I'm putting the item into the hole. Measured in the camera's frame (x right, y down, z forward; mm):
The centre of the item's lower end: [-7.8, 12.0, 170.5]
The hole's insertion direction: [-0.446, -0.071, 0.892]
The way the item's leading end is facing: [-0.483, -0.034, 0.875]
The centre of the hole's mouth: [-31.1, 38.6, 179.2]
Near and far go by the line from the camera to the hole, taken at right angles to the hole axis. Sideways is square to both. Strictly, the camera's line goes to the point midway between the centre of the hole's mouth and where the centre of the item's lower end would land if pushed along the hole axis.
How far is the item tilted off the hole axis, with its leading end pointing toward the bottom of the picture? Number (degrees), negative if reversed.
3

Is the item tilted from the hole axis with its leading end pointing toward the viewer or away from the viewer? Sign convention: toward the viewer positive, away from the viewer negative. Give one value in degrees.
1

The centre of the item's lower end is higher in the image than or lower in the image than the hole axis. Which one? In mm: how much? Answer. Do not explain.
Higher, 33 mm
